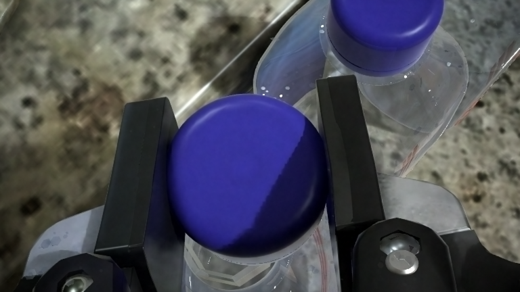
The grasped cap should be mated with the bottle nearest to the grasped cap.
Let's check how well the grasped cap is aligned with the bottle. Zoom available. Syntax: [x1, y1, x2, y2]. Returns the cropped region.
[120, 32, 380, 292]
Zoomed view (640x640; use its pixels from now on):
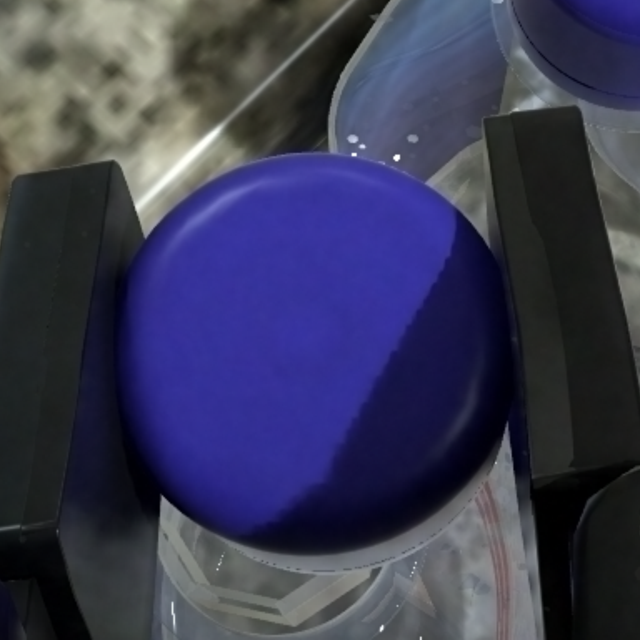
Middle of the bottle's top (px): [261, 488]
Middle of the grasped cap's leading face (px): [328, 393]
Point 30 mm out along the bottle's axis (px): [226, 429]
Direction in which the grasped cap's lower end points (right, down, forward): [0.06, 0.27, 0.96]
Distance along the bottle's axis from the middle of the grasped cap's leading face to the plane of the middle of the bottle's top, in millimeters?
Can't tell exactly when looking along the axis: about 8 to 23 mm. A side view would settle it.
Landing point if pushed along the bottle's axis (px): [337, 438]
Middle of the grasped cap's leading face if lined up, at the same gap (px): [239, 451]
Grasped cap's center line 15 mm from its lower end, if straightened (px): [319, 350]
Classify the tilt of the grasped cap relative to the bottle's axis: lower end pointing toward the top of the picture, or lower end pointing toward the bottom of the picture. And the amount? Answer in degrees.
1° up
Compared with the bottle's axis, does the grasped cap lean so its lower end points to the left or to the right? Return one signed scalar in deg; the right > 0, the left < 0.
+2
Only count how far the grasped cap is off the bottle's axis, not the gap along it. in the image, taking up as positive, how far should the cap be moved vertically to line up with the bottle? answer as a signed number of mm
-5 mm
